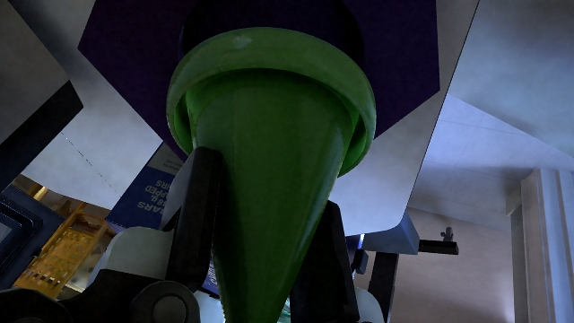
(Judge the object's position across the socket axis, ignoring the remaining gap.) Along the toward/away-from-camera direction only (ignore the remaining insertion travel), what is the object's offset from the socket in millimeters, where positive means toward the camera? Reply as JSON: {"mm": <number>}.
{"mm": 1}
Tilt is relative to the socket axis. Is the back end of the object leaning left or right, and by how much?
Left, 5.4°
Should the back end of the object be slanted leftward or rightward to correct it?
It should be slanted rightward.
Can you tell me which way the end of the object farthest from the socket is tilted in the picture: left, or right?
Left
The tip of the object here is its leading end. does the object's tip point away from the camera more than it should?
no
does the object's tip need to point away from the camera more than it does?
yes
